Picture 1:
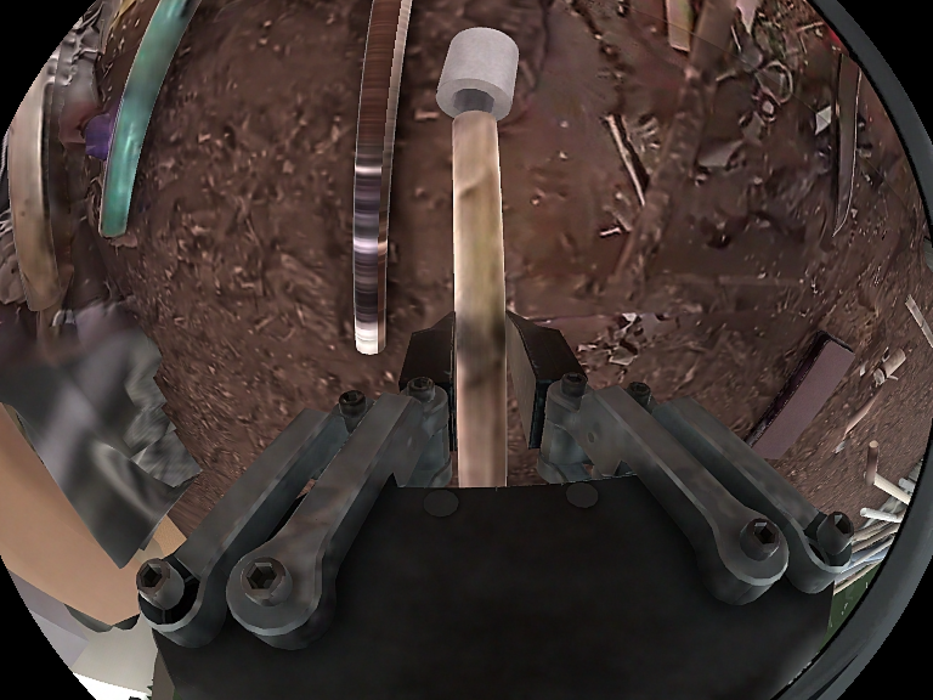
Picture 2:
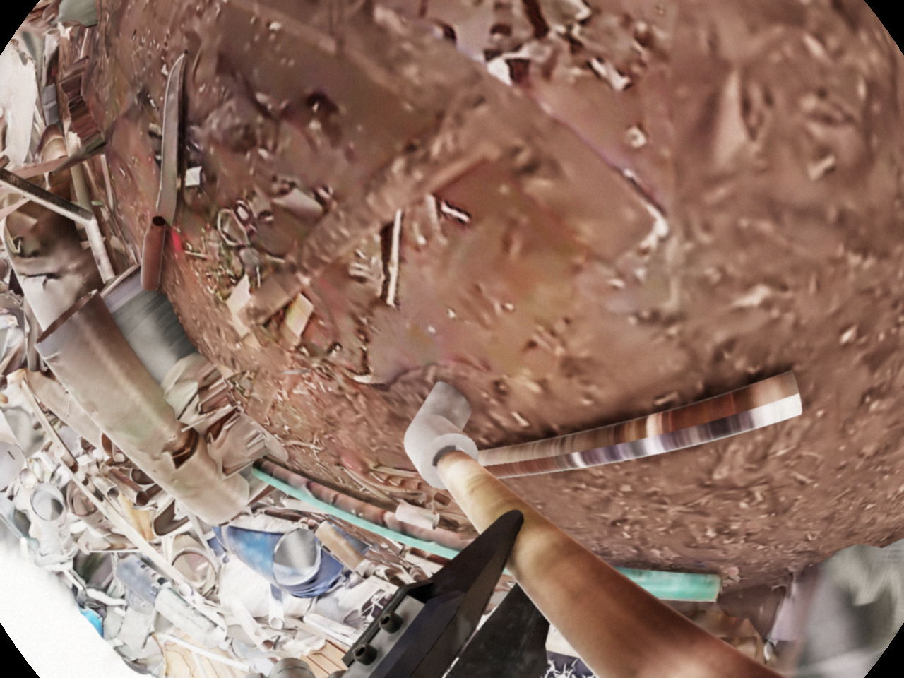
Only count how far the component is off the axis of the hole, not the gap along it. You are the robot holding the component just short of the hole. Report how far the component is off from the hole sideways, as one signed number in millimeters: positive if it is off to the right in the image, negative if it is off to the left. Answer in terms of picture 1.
+2 mm
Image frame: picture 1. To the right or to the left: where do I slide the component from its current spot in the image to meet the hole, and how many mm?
To the left, 2 mm
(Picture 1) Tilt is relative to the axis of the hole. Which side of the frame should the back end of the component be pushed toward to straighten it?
Left
